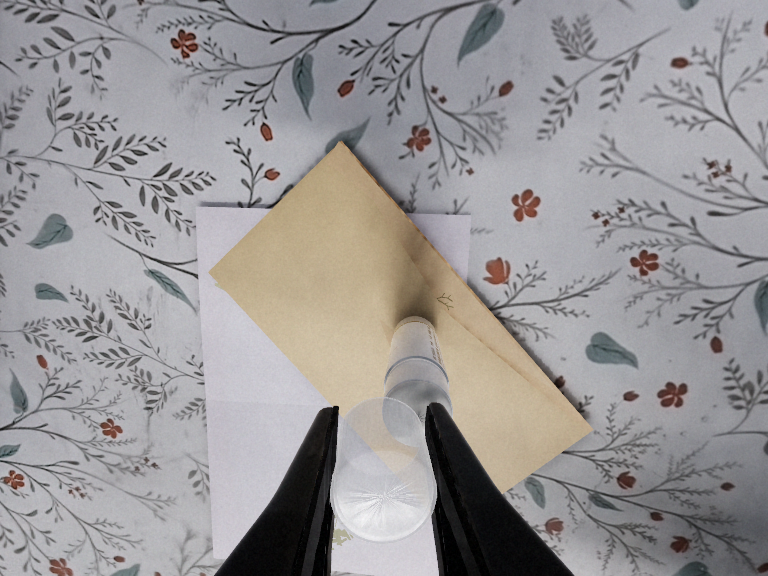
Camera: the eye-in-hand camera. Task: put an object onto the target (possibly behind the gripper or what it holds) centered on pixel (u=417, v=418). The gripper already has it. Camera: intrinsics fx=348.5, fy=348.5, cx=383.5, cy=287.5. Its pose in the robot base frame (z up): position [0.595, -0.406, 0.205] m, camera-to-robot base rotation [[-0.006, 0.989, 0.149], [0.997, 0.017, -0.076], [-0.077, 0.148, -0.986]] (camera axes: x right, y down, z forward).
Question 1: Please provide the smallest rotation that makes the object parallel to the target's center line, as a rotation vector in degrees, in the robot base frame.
[7, 1, 0]
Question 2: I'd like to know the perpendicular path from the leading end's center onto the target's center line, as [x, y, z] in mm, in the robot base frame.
[-2.7, 11.1, 0.0]
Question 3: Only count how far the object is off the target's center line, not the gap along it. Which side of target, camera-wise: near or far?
Far.
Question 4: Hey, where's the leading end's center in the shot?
[380, 437]
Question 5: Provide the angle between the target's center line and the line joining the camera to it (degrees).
29.1
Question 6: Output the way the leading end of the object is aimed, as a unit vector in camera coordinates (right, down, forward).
[-0.04, -0.13, 0.99]
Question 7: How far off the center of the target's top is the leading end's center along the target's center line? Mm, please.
6.8 mm
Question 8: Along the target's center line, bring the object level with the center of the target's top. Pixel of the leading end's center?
[382, 425]
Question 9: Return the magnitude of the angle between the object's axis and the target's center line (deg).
6.6
